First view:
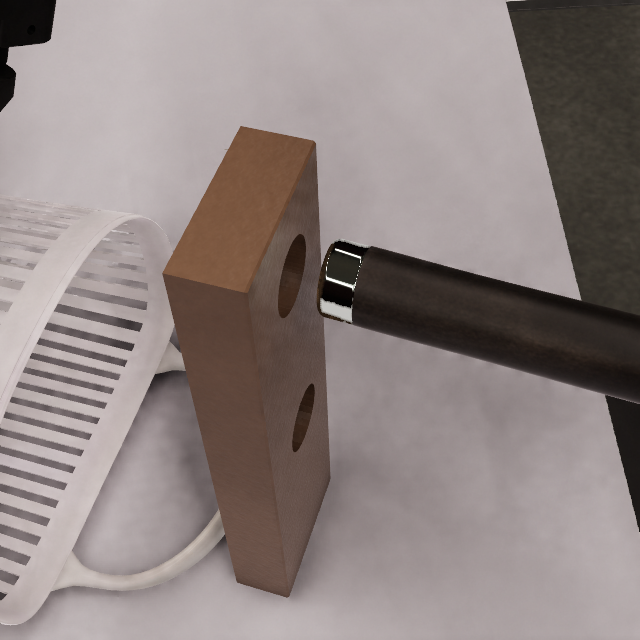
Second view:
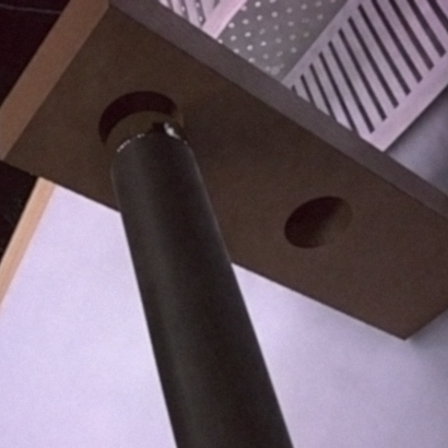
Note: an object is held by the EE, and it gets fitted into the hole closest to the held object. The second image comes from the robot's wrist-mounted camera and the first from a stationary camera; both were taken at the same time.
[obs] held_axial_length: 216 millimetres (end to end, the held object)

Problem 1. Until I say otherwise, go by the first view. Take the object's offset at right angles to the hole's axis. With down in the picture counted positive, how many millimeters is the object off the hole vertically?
-1.8 mm
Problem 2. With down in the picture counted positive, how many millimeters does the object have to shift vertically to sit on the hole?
1.8 mm
